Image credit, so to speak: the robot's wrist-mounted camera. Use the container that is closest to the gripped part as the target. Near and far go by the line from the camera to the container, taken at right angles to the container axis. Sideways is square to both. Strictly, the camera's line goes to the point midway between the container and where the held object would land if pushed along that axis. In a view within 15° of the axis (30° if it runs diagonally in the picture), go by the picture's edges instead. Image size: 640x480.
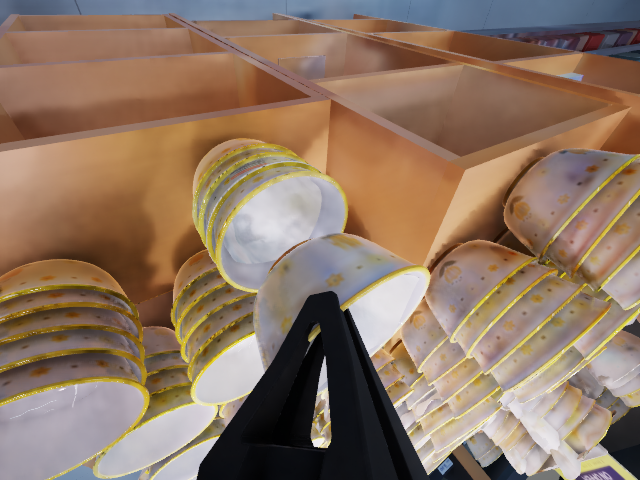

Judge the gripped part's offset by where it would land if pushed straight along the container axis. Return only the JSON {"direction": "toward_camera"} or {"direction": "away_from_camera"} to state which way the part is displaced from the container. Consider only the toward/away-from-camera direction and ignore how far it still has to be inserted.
{"direction": "toward_camera"}

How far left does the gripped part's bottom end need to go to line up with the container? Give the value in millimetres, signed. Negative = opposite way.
-7.8

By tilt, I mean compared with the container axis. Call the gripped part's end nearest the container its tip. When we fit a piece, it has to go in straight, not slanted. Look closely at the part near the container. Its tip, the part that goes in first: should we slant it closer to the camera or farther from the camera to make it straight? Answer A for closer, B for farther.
B

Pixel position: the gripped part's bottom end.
[301, 269]

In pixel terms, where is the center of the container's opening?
[289, 239]

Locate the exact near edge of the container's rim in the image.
[256, 195]

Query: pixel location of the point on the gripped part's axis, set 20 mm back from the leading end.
[316, 288]

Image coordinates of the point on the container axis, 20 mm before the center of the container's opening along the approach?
[302, 254]

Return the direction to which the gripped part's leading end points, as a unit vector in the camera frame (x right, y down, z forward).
[-0.57, -0.61, 0.55]

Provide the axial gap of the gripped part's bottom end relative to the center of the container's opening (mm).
34.1 mm

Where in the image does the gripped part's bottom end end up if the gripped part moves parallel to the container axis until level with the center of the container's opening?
[279, 242]
